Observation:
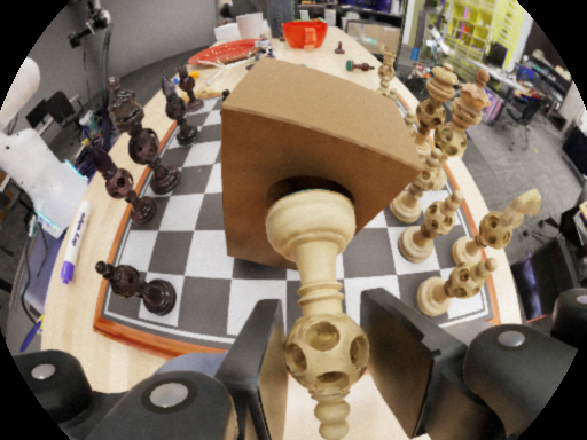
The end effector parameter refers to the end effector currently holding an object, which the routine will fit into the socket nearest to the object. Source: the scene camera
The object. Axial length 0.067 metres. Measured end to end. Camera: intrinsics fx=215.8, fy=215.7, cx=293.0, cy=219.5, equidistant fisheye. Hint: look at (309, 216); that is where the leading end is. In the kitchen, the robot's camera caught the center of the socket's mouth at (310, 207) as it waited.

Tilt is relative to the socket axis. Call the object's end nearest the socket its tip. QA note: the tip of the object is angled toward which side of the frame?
Left
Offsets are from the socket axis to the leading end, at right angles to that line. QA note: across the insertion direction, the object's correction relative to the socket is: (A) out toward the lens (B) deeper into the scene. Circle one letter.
B
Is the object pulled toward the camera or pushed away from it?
pulled
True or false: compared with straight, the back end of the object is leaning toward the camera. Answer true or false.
true
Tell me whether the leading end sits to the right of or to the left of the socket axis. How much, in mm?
0 mm
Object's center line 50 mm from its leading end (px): (331, 380)
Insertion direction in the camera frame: [0.12, -0.85, 0.51]
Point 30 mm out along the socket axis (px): (300, 289)
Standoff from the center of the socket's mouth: 7 mm
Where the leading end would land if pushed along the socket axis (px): (311, 200)
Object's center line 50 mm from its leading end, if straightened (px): (289, 380)
